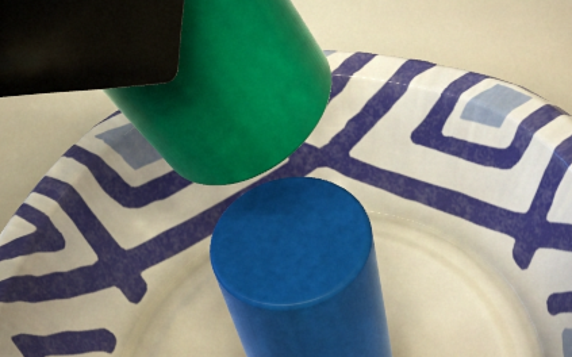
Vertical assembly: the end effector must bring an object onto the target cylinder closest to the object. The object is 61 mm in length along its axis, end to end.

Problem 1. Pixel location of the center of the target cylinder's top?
(289, 236)

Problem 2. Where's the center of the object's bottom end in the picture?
(247, 110)

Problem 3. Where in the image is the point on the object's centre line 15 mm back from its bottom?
(197, 44)

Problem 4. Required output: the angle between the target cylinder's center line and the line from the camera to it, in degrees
38°

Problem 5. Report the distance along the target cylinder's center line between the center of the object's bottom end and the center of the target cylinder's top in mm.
34.0 mm

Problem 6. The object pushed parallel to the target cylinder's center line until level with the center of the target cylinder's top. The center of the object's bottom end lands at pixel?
(283, 244)

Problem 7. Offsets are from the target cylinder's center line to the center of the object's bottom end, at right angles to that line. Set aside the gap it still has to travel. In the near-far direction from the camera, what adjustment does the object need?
Move it farther from the camera.

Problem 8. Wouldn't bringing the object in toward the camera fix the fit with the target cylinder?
No

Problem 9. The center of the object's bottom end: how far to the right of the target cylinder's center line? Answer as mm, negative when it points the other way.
-1.3

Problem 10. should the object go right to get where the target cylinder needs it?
yes

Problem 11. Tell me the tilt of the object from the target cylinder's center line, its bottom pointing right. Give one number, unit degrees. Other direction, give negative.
17
